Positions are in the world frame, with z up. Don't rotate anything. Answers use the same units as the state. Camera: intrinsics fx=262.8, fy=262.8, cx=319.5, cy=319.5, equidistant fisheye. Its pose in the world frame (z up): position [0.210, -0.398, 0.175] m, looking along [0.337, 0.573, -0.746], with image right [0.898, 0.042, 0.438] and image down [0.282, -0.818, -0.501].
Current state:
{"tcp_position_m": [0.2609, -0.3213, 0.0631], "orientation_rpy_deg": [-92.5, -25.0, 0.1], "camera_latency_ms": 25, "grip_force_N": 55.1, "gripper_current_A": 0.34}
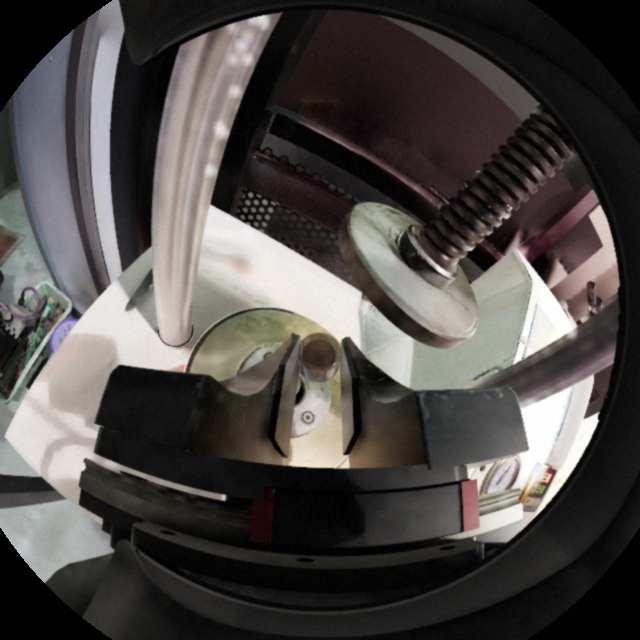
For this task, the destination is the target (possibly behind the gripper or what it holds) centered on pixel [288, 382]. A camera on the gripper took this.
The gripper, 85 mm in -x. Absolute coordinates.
[0.1759, -0.3213, 0.0631]

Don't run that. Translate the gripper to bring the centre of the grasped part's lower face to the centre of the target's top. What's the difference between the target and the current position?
[-0.0088, -0.0044, -0.0280]
